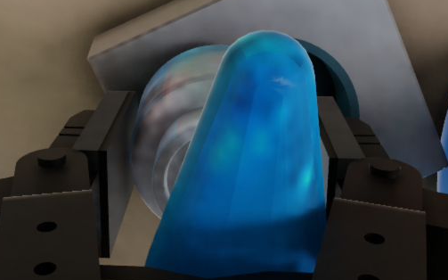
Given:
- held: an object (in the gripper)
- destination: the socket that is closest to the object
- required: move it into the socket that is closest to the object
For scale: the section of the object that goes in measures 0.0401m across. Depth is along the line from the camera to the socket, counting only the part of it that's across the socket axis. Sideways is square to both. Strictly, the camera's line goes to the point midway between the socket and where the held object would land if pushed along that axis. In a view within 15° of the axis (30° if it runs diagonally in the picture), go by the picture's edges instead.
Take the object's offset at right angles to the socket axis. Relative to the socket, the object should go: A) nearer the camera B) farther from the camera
B

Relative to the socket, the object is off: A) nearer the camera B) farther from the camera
A

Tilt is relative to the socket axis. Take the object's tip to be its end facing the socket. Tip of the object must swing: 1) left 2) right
1

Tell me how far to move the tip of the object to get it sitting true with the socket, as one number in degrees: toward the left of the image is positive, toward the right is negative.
7.4°

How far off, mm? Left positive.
12.4 mm

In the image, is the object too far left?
Yes
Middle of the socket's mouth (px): [272, 123]
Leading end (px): [218, 122]
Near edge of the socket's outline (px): [242, 52]
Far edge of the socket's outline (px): [301, 190]
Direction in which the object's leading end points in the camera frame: [0.04, -0.24, 0.97]
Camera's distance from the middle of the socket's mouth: 16.8 cm
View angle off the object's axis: 21.8°
